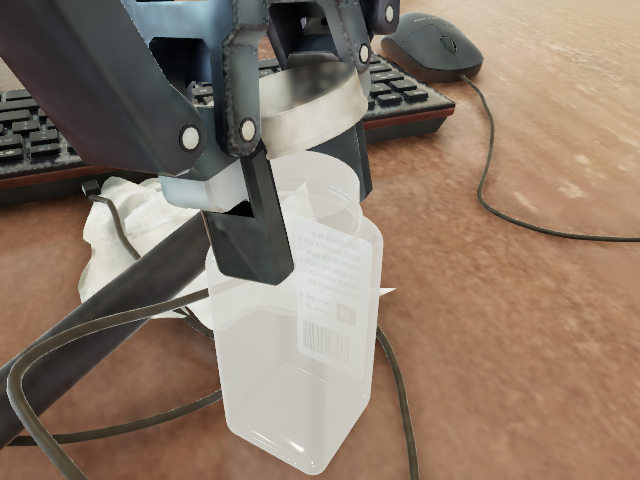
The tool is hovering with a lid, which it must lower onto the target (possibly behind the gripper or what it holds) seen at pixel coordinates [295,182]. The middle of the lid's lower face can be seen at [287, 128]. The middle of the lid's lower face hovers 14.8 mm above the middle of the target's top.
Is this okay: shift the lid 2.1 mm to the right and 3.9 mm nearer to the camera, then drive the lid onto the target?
No. Tilt the lid's tail end 17 degrees to the right and 10 degrees nearer to the camera, pivoting on its bottom. Then make that move, and slide it straight on.

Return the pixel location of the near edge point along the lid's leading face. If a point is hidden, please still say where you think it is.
[282, 158]

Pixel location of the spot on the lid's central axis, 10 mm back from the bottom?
[276, 92]

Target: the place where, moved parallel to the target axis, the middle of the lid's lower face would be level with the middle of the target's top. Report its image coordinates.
[288, 174]
